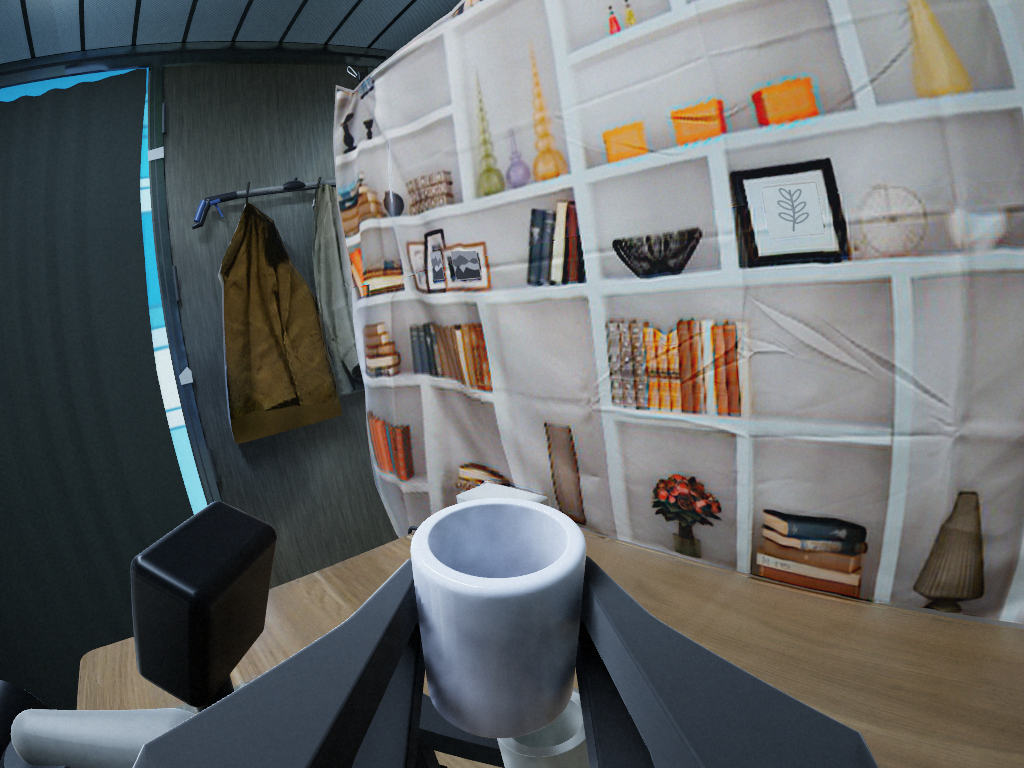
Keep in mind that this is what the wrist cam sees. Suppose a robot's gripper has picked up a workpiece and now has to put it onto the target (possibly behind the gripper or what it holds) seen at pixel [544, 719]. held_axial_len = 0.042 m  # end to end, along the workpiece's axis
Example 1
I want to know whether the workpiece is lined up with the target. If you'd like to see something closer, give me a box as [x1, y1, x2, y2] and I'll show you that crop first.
[360, 428, 700, 768]
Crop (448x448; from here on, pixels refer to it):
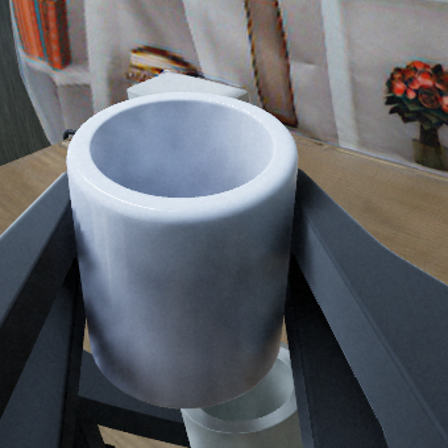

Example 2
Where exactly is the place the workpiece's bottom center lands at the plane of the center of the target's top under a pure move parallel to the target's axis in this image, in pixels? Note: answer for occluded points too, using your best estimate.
[201, 406]

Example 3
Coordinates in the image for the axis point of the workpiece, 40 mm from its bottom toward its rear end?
[182, 155]

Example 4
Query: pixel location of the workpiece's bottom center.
[185, 338]

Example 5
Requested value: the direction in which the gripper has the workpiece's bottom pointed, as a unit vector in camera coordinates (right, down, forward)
[0.00, 0.96, 0.27]

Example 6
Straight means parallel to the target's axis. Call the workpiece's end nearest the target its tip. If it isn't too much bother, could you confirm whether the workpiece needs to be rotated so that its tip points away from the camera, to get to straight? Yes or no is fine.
No

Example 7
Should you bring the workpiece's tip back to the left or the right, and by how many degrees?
The right, 8°

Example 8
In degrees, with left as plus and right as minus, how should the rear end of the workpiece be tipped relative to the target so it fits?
+8°

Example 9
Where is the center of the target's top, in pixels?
[243, 384]

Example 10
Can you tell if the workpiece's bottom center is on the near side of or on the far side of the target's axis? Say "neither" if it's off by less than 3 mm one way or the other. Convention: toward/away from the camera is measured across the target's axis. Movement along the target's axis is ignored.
near side

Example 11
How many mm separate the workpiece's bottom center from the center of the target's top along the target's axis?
19.0 mm

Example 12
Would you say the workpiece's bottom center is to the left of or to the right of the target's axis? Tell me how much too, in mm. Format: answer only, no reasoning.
left, 8.7 mm

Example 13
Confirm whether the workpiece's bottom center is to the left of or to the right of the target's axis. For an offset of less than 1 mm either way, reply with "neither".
left
